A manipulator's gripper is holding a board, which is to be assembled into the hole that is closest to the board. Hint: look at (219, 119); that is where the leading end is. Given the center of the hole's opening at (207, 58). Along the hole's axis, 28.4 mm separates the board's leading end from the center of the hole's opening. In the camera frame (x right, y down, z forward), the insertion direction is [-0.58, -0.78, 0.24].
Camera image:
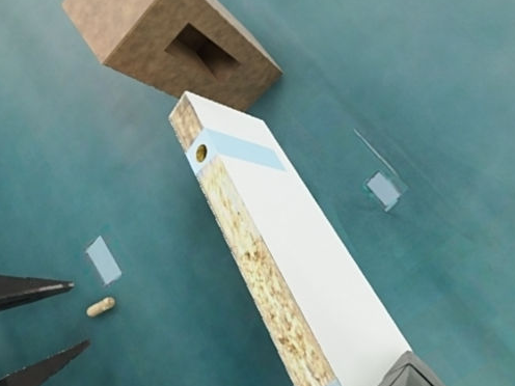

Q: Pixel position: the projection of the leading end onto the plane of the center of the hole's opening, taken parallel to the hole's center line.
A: (191, 81)
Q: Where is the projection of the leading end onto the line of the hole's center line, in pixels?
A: (237, 96)
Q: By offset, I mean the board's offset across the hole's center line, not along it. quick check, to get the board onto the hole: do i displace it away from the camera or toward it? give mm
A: toward the camera, 7.0 mm
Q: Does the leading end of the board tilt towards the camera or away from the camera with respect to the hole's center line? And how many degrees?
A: Away, 16°
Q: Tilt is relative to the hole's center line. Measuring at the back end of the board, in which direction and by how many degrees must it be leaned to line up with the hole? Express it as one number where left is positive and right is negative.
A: -5°
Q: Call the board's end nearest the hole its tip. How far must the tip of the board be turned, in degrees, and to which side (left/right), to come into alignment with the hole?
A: 5 degrees, left
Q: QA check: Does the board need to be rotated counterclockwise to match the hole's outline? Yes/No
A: No
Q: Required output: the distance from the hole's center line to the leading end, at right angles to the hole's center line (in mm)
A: 15.9 mm
